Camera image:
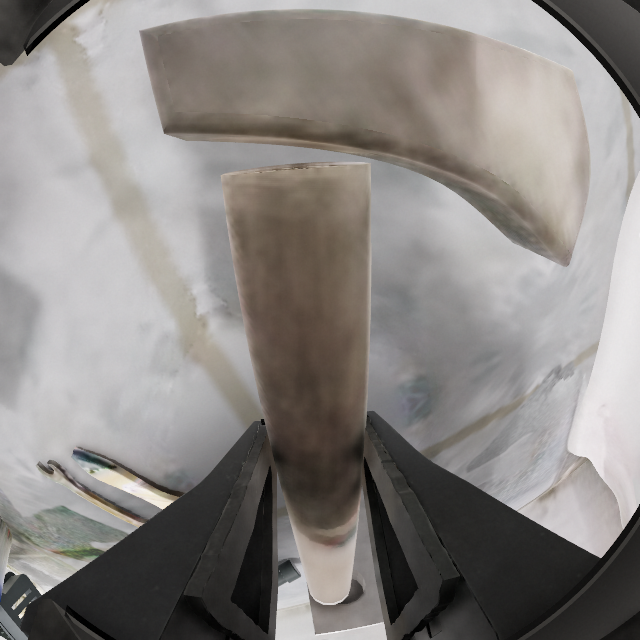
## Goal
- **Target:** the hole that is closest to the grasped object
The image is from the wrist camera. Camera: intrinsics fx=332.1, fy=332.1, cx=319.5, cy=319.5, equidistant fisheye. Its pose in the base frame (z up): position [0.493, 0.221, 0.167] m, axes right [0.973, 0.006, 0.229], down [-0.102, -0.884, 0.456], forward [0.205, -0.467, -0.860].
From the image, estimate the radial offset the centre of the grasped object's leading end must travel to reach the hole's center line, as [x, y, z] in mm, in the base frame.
[8.9, 0.6, 0.9]
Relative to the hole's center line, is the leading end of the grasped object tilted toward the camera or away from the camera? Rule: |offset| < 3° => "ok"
ok
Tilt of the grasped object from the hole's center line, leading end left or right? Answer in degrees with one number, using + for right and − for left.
0
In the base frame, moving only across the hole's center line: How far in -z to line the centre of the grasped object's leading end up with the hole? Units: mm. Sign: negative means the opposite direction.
-1
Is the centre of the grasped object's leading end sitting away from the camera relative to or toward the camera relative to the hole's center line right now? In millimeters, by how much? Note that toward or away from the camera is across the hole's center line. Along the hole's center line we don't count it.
Toward, 1 mm
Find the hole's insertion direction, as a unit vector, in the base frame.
[0.07, -1.00, 0.00]
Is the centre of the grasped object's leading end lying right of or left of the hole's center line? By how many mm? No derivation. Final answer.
Left, 9 mm
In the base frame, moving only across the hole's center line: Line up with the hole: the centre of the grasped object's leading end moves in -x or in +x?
+x
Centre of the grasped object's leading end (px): [329, 587]
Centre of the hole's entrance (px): [343, 585]
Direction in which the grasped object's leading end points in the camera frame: [0.07, 0.87, 0.48]
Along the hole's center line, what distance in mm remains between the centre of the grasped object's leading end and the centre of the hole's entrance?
Hard to tell from this far: about 0 to 10 mm. A closer look would settle it.
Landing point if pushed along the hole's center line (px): [329, 587]
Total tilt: 0°
